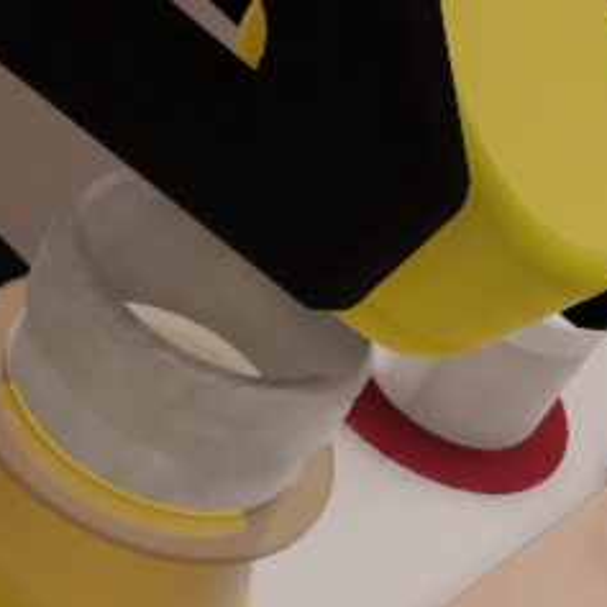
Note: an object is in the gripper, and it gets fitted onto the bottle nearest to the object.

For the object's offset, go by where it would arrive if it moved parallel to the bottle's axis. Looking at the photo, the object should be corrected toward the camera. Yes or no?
Yes

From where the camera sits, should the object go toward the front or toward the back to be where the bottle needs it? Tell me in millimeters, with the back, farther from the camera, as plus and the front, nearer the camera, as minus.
-5.9 mm

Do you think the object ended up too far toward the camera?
No

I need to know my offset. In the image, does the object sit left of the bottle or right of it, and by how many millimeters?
Right of it, 6.0 mm

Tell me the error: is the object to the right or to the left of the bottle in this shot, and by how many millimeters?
To the right, 6.0 millimeters

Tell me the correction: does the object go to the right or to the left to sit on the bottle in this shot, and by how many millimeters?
To the left, 6.0 millimeters

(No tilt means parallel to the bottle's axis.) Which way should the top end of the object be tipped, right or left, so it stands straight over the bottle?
It should be tipped left.

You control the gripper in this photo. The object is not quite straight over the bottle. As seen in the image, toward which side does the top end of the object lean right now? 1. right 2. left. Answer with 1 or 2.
1

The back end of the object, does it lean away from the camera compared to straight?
No
